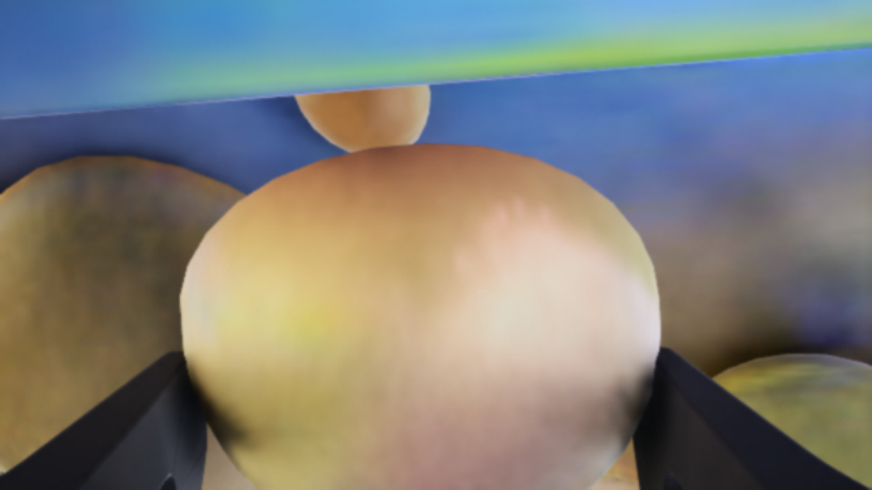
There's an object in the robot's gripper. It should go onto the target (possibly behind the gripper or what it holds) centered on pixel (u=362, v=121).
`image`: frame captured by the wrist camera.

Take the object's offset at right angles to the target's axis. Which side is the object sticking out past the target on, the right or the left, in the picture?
right
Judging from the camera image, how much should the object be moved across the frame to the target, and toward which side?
4.8 mm toward the left
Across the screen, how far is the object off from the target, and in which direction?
4.8 mm to the right
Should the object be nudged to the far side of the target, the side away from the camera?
No
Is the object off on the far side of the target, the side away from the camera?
Yes
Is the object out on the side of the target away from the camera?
Yes
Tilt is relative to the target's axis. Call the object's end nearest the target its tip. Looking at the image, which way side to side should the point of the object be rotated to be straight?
Left
